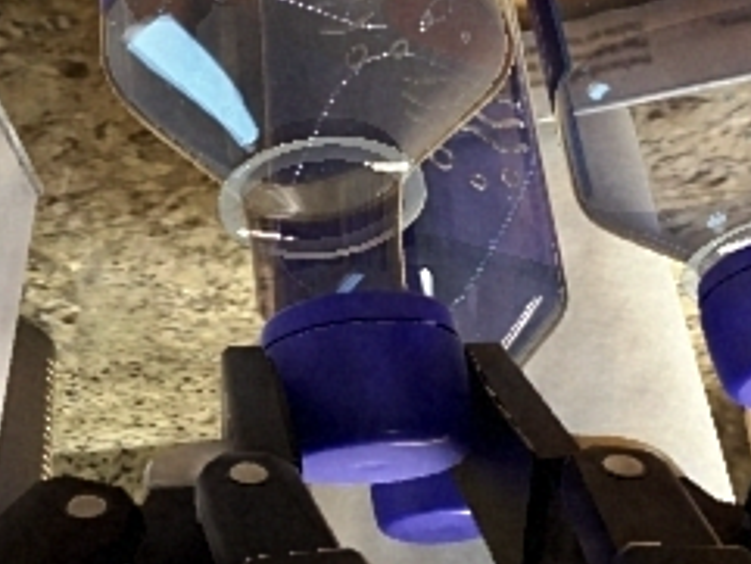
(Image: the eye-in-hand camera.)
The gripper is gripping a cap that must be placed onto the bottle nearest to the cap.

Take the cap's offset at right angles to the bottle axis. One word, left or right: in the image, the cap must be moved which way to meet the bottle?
left

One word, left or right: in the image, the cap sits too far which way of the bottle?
right

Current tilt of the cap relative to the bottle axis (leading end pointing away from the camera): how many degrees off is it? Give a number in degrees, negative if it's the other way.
-8
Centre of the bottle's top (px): (331, 302)
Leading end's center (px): (355, 324)
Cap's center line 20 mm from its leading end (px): (369, 453)
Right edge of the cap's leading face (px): (454, 314)
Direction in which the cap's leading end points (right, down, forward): [-0.03, -0.93, 0.36]
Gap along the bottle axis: 4.2 mm
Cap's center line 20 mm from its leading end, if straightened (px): (368, 447)
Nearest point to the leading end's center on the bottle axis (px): (333, 327)
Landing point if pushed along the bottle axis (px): (352, 299)
